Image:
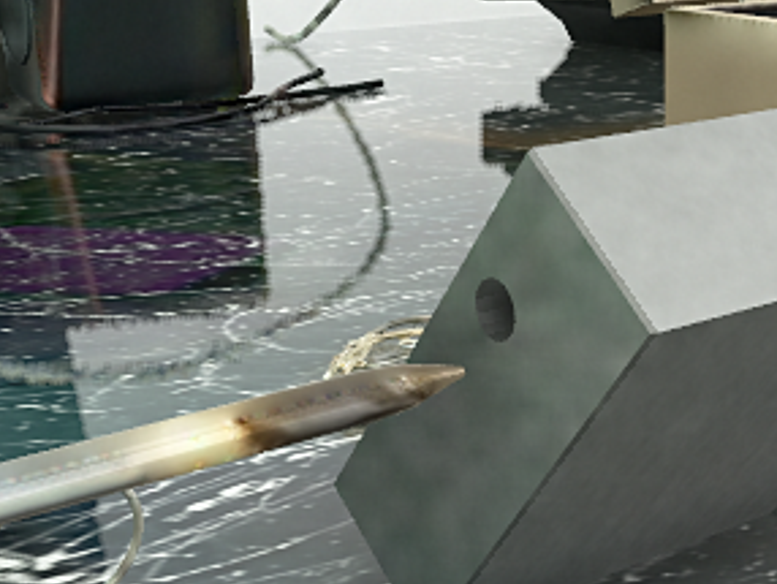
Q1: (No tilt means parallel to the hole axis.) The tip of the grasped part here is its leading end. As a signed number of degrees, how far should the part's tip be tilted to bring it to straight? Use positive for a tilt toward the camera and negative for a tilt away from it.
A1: -12°

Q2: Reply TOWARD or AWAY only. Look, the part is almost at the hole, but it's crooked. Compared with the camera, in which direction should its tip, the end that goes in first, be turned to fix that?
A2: AWAY

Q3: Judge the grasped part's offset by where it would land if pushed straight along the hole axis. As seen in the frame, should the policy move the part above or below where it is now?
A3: Above

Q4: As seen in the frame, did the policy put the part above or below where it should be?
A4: Below

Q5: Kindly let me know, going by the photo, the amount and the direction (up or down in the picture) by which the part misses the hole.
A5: Down, 5 mm
